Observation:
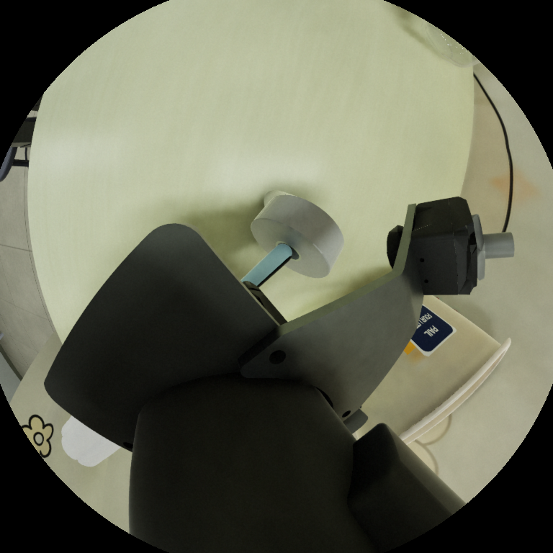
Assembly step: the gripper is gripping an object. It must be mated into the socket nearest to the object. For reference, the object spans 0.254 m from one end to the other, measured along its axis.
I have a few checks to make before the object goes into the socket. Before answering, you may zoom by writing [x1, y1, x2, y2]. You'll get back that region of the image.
[230, 210, 330, 310]
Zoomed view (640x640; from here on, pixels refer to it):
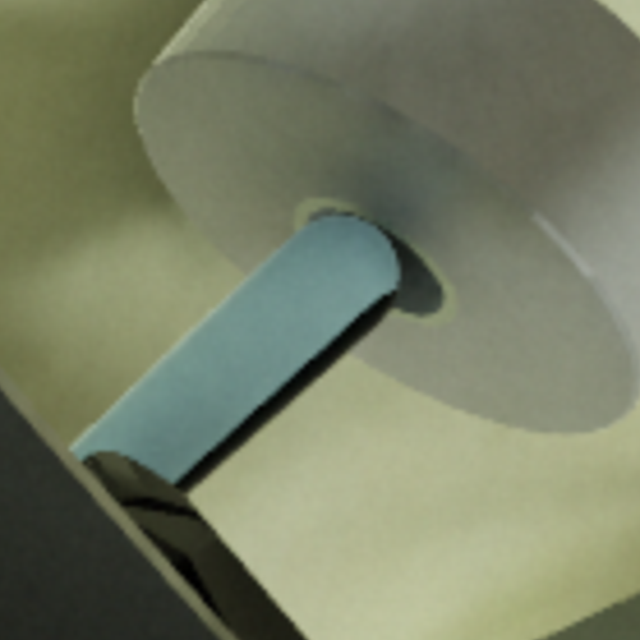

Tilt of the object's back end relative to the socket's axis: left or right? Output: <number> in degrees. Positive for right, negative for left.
-13

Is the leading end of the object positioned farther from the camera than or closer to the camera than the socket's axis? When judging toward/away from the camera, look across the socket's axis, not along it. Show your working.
Leading end at [379, 239], socket at [374, 263]
Gap along the axis ≈ 1.1 mm
Pushed straight in, it lands at [385, 231]
Its miss has a component of 32.8 px closer to the camera
Scale that way ≈ 3.39 px/mm
Offset = 32.8 / 3.39 = 9.7 mm
So: Closer

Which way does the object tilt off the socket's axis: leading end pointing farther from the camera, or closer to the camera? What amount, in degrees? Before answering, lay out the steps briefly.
If it were straight, the object would be seen about 67° from end-on
It's seen about 66° from end-on
Its back end leans 67 - 66 = 1° closer to the camera, so its leading end points farther from the camera
So: Farther, 1°

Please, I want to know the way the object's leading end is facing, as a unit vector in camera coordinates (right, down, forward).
[0.71, -0.65, 0.27]

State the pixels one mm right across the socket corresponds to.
8.6

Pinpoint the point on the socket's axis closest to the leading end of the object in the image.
[369, 271]

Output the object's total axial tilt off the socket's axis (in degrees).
13°
